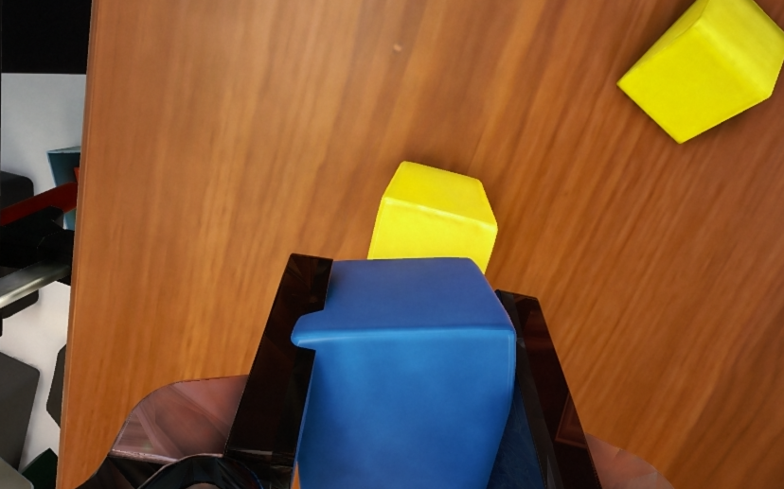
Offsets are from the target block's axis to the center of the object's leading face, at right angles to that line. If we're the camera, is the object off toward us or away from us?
away from us
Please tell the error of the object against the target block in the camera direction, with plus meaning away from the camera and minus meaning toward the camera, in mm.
+3.6 mm
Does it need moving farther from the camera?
No.
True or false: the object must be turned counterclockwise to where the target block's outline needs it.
False
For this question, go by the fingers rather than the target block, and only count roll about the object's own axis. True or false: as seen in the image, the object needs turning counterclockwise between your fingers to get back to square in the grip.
False
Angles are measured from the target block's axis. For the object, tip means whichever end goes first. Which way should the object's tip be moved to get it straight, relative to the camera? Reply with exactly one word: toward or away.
toward
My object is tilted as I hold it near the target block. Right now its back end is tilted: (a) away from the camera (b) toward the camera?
b
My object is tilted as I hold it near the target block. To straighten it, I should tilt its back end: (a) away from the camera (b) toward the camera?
a
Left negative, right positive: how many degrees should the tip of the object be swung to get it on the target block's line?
7°
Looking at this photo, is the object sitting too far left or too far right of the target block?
It's sitting too far left.
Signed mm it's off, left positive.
4.5 mm
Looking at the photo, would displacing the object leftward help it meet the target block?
No
